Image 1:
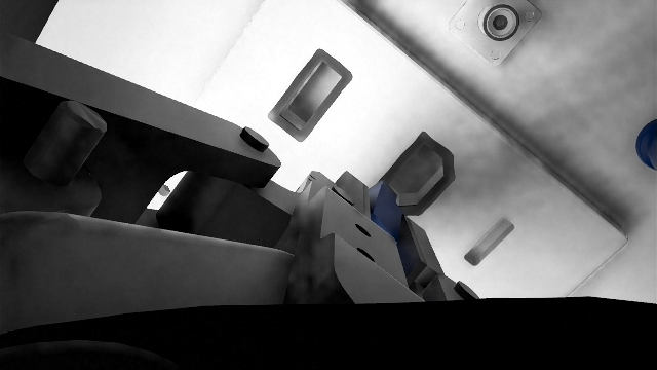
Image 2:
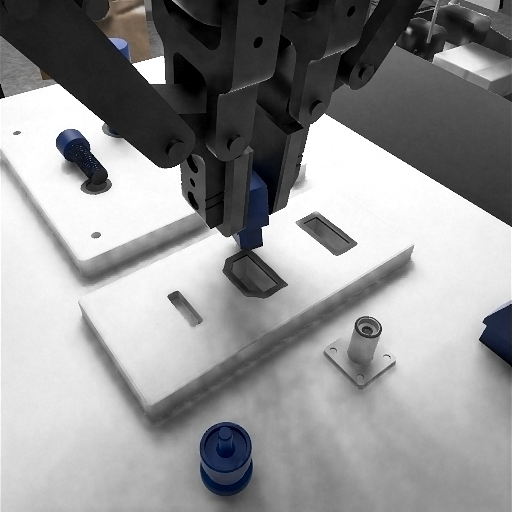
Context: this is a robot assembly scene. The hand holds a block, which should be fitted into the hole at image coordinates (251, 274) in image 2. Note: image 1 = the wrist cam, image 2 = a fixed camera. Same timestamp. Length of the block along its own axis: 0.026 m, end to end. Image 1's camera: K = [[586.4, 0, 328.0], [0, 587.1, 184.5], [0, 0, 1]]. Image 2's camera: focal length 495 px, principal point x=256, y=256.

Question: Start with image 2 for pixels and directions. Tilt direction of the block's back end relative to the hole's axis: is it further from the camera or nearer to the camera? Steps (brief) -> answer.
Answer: If it were straight, the block would be seen about 47° from end-on
It's seen about 52° from end-on
Its back end leans 52 - 47 = 5° further from the camera, so its leading end points nearer to the camera
=> further
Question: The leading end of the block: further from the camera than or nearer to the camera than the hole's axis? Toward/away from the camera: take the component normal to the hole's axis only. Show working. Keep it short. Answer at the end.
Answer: Image 2: leading end at x=244, y=236, hole at x=251, y=274
Image 1: leading end at x=368, y=205, hole at x=415, y=180
Let g be the gap along the axis, d the offset away from image 2's camera, and s the offset to the right in image 2
s ≈ -2.6 mm
In image 2 it looks 13.7 mm out along the axis: 0.68 g + 0.73 d + 0.01 s = 13.7
In image 1 it looks -12.3 mm across the axis (right is positive): -0.97 d - 0.26 s = -12.3
Solving: g = 5.8 mm, d = 13.4 mm
=> further
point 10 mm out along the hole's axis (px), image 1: x=415, y=191
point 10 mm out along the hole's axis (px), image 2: x=251, y=254
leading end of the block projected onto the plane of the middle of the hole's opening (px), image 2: x=244, y=247
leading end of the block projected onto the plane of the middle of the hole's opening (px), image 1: x=370, y=198
